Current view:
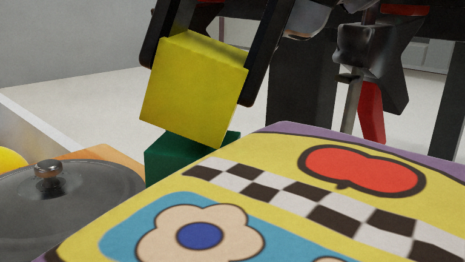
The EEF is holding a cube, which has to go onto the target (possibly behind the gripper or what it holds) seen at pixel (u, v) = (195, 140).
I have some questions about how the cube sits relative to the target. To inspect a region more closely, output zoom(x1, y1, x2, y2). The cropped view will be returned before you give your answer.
zoom(70, 0, 280, 210)
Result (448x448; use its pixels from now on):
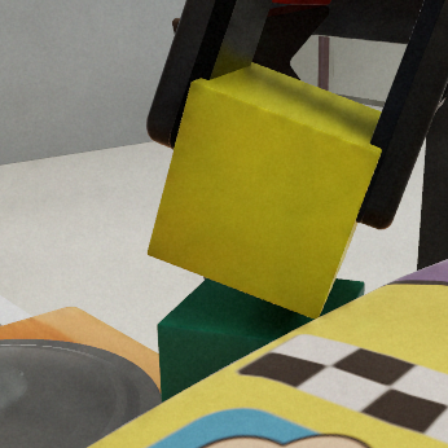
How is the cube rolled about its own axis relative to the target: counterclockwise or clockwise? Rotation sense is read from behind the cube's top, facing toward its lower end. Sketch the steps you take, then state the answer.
Across its lower end, its midline runs from (178, 225) to (332, 285)
Matched to the target, that would run from (180, 223) to (331, 288)
So it's rolled about 4° counterclockwise
=> Counterclockwise
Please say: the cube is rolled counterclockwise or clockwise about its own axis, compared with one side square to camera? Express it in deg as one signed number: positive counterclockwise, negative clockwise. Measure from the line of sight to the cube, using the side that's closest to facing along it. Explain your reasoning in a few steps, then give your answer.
Across its lower end, its midline runs from (178, 225) to (332, 285)
Square to the camera, that would run from (175, 229) to (333, 281)
So it's rolled about 8° clockwise
=> -8
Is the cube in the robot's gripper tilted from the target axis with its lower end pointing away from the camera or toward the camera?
Away
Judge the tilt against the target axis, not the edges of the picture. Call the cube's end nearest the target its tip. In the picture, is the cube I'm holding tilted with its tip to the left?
Yes
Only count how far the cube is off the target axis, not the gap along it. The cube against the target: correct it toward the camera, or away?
toward the camera
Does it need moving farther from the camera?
No.
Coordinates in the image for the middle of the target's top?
(268, 300)
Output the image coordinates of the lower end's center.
(255, 255)
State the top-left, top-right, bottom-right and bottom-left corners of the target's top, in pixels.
(154, 323), (220, 263), (366, 280), (329, 347)
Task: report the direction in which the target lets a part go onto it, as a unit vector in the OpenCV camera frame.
[-0.04, 0.93, 0.37]
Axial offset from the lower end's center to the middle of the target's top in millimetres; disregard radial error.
8.0 mm
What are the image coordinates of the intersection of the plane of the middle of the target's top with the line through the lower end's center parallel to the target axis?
(255, 298)
